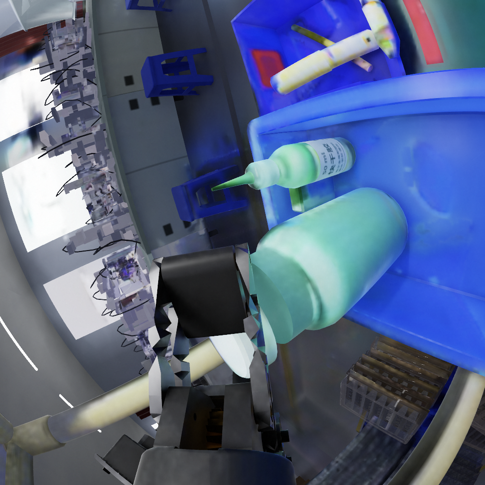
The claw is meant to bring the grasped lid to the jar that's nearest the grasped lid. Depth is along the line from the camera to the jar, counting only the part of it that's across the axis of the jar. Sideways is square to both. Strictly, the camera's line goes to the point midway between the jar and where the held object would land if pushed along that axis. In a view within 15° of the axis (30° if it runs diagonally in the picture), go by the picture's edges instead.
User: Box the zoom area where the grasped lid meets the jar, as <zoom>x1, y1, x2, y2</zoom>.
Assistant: <zoom>160, 240, 330, 410</zoom>
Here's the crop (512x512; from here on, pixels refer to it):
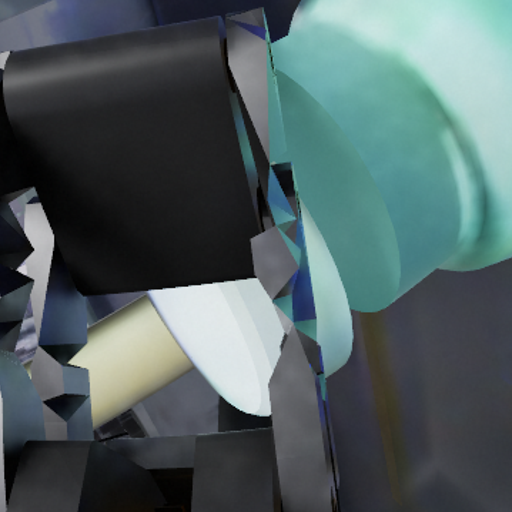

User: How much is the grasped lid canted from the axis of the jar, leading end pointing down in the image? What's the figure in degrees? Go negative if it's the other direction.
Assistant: 1.9

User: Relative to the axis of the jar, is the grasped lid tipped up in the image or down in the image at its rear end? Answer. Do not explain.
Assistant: Up

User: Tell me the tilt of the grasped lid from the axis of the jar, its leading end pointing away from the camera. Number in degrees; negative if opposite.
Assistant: 1.2

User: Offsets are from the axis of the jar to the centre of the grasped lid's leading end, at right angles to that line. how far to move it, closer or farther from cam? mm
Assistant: closer, 10 mm

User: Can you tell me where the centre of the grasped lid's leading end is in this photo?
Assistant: [250, 241]

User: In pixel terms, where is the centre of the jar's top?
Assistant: [297, 192]

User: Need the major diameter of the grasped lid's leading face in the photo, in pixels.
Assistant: 308 px

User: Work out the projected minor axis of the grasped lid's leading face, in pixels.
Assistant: 107 px

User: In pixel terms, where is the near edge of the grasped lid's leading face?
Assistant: [307, 209]

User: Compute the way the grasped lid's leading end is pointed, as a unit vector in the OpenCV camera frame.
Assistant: [0.82, -0.34, 0.46]

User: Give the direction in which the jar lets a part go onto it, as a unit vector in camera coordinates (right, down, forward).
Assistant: [0.81, -0.38, 0.46]

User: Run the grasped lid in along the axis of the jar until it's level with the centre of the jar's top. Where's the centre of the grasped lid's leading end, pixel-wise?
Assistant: [291, 215]

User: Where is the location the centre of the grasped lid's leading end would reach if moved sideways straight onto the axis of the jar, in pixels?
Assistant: [254, 218]
